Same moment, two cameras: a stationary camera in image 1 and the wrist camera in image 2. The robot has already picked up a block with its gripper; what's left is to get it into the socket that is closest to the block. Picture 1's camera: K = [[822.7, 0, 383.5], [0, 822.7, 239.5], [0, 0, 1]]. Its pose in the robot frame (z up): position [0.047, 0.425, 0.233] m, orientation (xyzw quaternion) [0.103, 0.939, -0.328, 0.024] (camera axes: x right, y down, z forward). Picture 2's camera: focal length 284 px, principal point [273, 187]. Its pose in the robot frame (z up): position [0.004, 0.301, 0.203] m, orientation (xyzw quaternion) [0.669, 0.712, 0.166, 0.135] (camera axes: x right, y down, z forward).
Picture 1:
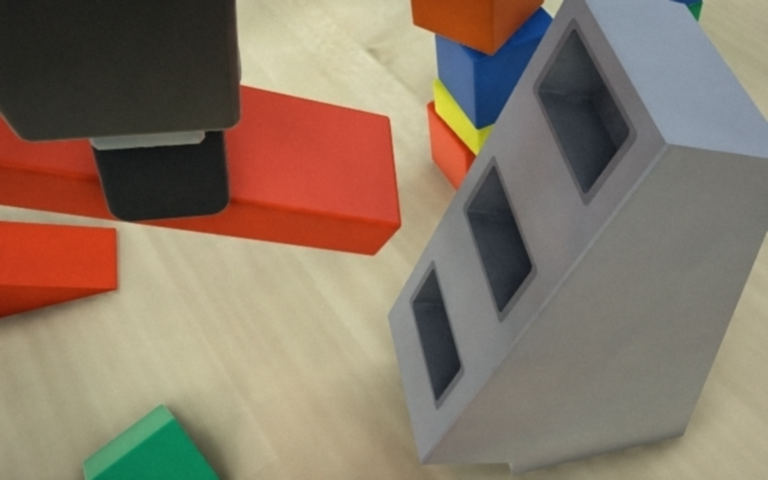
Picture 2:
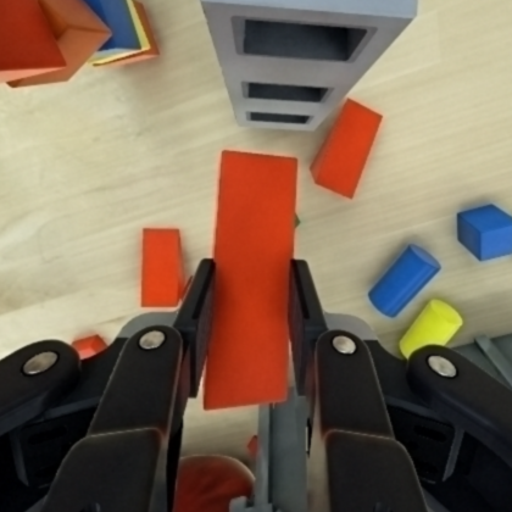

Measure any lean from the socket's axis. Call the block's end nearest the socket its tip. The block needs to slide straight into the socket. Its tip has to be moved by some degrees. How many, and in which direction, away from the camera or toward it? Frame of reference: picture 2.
4 degrees, toward the camera.
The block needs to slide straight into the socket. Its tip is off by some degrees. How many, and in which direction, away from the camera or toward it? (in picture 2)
4 degrees, away from the camera.
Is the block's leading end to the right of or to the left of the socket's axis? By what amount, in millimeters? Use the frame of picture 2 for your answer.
10 mm left
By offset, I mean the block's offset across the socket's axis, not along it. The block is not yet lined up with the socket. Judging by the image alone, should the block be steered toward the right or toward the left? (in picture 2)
Toward the right
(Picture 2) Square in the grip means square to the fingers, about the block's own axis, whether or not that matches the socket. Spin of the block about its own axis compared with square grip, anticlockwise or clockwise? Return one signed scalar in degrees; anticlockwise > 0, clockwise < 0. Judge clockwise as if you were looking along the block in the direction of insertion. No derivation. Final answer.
-12
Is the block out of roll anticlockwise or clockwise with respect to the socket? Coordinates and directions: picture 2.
clockwise
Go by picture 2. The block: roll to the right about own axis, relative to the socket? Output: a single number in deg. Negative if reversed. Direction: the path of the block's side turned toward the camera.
12
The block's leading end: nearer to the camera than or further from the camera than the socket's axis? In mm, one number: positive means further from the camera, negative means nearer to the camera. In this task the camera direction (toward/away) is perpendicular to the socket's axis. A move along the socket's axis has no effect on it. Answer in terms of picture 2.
-3
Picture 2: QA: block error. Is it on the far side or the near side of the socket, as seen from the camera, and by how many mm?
Near side, 3 mm
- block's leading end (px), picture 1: [383, 186]
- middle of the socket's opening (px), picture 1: [496, 237]
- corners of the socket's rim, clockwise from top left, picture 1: [494, 163], [533, 268], [499, 314], [466, 211]
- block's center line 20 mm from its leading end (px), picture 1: [299, 171]
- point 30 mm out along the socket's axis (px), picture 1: [375, 226]
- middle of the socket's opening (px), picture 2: [286, 93]
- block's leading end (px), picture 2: [257, 157]
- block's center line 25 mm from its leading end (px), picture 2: [253, 220]
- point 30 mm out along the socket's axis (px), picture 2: [282, 166]
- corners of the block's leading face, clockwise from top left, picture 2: [222, 149], [298, 157], [287, 163], [218, 156]
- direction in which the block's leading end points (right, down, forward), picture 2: [0.05, -0.99, 0.10]
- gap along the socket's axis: 27 mm
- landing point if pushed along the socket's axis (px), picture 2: [261, 89]
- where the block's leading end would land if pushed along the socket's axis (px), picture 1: [489, 197]
